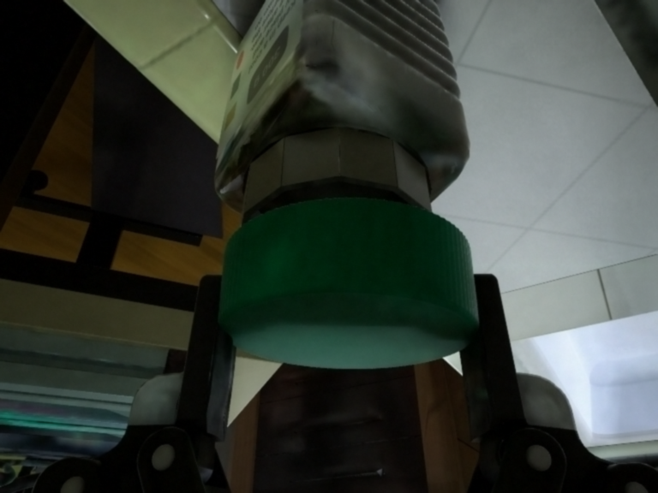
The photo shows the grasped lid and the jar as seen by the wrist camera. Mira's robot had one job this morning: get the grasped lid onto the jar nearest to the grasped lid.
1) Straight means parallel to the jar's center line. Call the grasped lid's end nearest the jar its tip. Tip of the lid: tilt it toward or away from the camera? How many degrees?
Away, 6°
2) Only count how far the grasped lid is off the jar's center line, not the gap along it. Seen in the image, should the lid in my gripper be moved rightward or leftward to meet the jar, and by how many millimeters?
Leftward, 3 mm
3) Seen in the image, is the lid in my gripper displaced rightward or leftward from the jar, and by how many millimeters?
Rightward, 3 mm
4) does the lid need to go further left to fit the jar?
yes
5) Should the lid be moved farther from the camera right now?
Yes
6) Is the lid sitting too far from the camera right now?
No
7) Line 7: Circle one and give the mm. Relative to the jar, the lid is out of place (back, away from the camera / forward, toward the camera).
Forward, toward the camera, 7 mm
